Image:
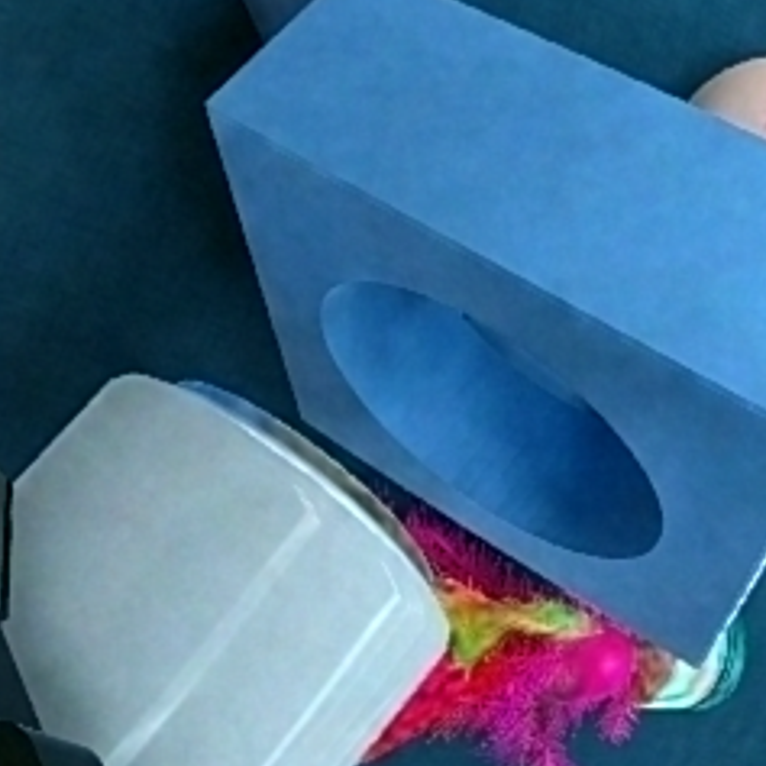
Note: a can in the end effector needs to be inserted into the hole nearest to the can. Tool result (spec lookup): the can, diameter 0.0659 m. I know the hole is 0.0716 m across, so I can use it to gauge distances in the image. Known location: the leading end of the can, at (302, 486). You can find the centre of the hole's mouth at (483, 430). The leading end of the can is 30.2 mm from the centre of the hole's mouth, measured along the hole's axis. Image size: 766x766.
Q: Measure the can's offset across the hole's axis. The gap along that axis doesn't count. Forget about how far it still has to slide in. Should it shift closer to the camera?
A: No
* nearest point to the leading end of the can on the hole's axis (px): (374, 565)
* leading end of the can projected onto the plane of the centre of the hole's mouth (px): (420, 348)
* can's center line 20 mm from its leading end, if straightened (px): (217, 581)
